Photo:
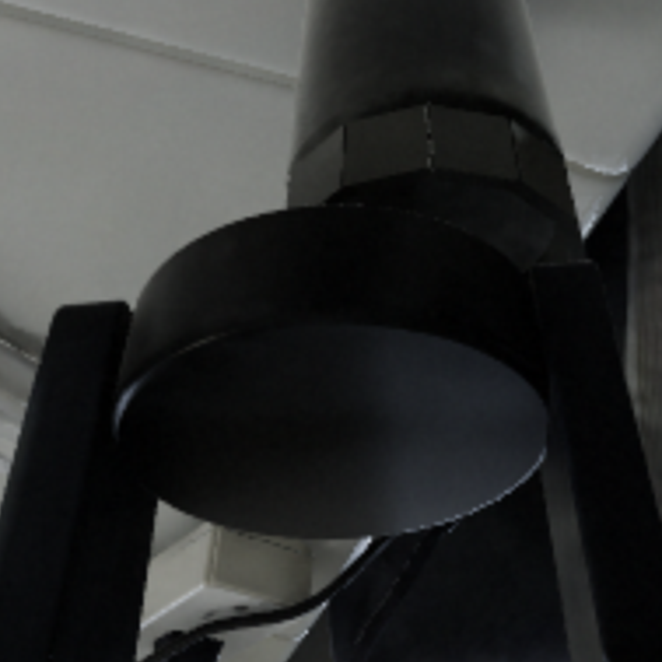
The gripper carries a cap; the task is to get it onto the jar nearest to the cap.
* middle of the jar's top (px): (432, 282)
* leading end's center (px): (340, 338)
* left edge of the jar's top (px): (270, 286)
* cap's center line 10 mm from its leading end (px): (339, 421)
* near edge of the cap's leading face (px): (330, 201)
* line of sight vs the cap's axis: 56°
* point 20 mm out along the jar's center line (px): (442, 432)
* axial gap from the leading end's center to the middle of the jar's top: 9.7 mm
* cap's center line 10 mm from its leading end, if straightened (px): (337, 420)
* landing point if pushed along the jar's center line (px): (343, 270)
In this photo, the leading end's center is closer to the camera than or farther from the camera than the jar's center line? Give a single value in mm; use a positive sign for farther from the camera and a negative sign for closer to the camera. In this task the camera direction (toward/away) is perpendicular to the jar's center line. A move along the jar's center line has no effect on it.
-2.7
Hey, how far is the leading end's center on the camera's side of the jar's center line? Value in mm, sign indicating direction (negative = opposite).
2.7
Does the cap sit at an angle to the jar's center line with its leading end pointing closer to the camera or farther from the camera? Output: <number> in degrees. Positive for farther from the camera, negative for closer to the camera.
-1
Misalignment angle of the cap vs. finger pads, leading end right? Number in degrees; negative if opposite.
0
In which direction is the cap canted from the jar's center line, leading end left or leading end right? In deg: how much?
left, 1°
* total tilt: 2°
